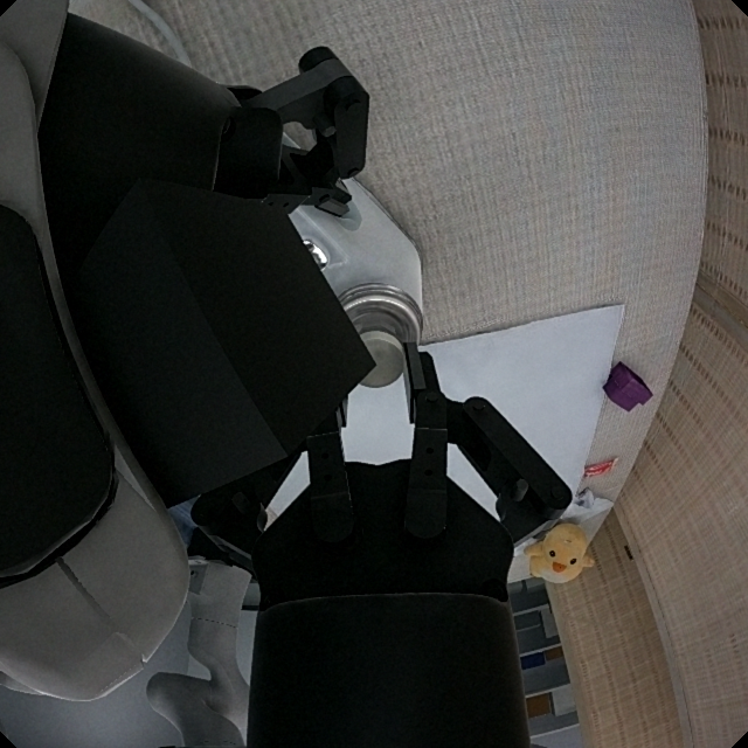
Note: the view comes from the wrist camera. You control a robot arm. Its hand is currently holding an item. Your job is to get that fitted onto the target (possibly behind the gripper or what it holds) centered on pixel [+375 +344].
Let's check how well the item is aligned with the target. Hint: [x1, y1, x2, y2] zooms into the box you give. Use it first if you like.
[320, 280, 440, 400]
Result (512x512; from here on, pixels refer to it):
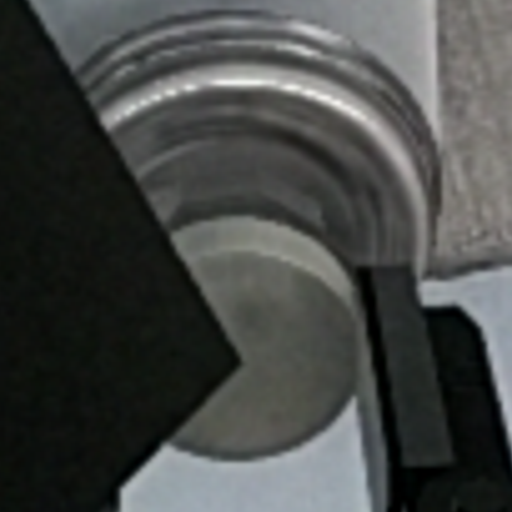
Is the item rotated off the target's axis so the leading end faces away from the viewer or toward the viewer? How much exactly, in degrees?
away, 6 deg
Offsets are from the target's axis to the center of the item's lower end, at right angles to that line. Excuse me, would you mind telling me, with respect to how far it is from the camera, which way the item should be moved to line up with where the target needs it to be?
Nearer the camera
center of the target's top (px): [235, 274]
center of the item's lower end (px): [236, 325]
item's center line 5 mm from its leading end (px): [236, 347]
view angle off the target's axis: 36 deg
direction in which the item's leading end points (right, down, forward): [-0.01, -0.57, 0.82]
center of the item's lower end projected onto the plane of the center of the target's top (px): [234, 299]
